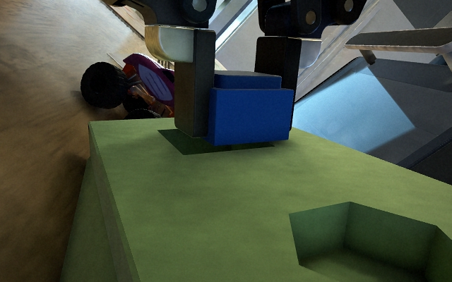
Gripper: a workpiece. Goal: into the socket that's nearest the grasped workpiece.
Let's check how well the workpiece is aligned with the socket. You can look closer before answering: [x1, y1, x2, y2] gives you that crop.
[100, 0, 350, 250]
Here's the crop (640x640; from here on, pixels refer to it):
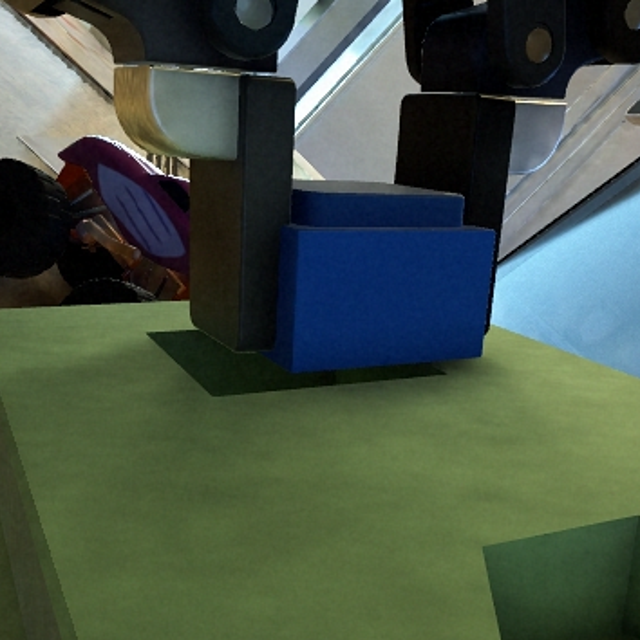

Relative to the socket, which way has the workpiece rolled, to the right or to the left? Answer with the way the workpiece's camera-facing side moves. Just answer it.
Right

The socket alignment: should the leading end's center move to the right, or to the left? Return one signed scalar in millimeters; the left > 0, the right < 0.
+8

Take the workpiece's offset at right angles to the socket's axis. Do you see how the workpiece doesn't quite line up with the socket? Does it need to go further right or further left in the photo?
It needs to go further left.

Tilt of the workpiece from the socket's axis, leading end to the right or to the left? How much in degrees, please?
Left, 1°

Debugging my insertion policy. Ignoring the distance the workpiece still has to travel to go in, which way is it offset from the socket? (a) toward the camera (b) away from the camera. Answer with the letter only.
b

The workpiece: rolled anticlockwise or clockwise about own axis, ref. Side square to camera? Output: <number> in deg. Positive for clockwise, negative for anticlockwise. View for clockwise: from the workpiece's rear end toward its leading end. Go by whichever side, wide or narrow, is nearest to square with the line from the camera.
-29

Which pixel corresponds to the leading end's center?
(339, 338)

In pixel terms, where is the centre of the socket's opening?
(287, 352)

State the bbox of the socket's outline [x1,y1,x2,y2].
[144, 320, 448, 397]

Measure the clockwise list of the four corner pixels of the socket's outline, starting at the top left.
(144, 332), (339, 320), (448, 374), (212, 397)

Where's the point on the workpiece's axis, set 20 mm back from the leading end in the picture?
(347, 211)

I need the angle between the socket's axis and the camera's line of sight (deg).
75°

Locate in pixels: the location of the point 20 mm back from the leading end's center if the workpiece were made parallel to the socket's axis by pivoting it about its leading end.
(345, 211)

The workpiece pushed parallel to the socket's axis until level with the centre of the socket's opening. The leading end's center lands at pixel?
(338, 347)
